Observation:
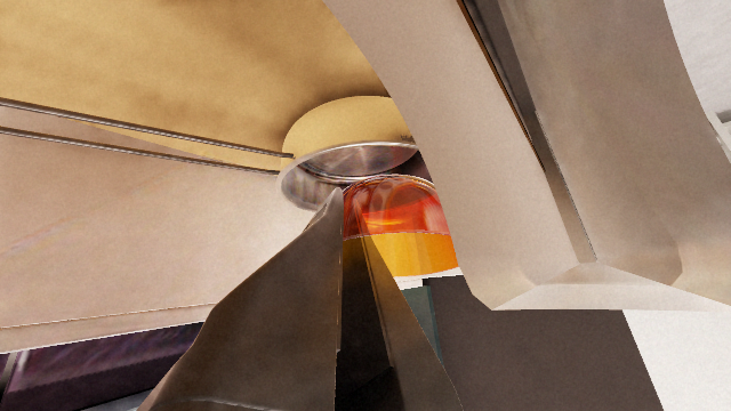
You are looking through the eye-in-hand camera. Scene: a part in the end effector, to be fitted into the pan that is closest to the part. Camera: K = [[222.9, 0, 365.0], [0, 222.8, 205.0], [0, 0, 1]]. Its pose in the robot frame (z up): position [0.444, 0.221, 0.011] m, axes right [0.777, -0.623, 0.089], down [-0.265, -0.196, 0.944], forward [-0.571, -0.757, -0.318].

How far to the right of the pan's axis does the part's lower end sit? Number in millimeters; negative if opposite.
12
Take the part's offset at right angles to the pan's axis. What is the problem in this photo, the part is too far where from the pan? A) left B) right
B
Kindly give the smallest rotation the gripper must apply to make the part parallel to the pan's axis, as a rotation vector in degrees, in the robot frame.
[10, -3, 0]
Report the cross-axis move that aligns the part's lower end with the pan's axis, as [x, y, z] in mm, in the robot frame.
[-15.2, -0.8, 0.0]
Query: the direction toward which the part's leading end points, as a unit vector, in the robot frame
[-0.06, -0.18, -0.98]
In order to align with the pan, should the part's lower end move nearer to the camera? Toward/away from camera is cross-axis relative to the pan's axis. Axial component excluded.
No
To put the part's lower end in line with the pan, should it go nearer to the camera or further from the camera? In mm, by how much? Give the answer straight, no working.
Further, 9 mm
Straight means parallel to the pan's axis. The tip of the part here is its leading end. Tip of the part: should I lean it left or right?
Left.
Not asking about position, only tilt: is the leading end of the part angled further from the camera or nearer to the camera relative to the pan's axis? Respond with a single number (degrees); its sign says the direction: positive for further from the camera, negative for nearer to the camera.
10
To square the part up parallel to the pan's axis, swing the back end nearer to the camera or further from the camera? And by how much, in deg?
Further, 10°
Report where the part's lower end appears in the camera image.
(387, 200)
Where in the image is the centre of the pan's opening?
(364, 191)
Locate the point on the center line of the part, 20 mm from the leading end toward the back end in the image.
(390, 235)
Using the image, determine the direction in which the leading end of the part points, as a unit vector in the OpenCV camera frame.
[-0.02, -0.88, 0.48]
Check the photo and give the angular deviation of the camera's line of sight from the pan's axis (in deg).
68°
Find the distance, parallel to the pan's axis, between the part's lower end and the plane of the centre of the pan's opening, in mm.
10 mm
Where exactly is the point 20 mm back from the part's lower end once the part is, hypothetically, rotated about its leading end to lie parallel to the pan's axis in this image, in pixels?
(392, 236)
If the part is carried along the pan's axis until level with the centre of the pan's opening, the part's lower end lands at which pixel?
(385, 183)
